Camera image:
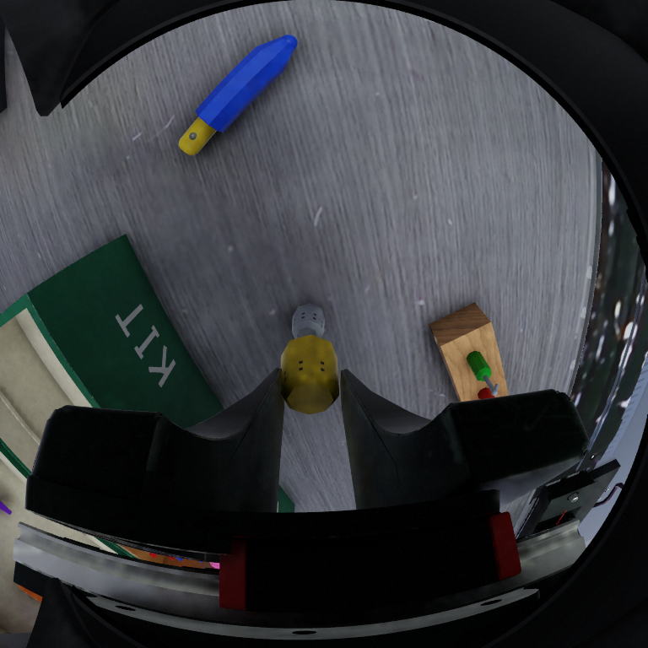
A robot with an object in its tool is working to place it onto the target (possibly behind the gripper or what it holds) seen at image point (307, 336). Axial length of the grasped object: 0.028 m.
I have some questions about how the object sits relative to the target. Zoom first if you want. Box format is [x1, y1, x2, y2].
[260, 310, 370, 420]
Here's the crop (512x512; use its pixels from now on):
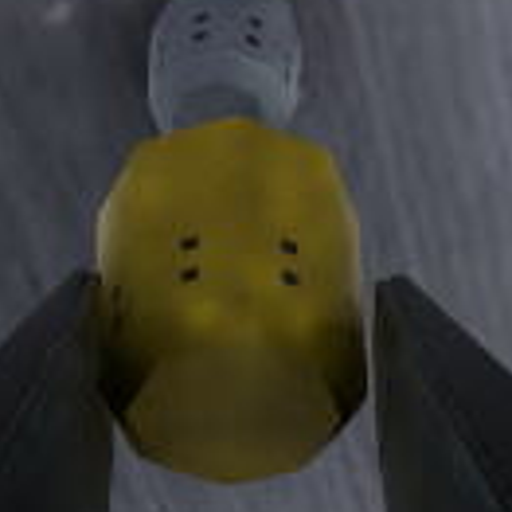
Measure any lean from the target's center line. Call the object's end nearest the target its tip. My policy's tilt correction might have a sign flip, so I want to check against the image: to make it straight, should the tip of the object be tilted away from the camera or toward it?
The tip should be tilted away from the camera.
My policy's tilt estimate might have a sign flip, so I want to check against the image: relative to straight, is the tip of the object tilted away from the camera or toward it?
The tip is tilted toward the camera.
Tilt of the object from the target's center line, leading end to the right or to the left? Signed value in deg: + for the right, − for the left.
-4
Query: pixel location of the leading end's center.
(228, 218)
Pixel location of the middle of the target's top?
(219, 124)
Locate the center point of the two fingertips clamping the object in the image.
(229, 265)
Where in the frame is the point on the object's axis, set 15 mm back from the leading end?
(231, 318)
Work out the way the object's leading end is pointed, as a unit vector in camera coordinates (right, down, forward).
[-0.05, -0.56, 0.83]
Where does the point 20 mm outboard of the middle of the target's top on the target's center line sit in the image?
(209, 225)
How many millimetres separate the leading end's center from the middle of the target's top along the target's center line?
18.4 mm
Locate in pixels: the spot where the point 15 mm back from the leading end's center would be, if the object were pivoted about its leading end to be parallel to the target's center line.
(222, 308)
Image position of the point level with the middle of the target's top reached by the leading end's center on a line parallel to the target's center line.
(235, 125)
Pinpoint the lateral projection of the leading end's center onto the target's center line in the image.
(210, 217)
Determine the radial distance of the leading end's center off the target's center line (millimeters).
1.9
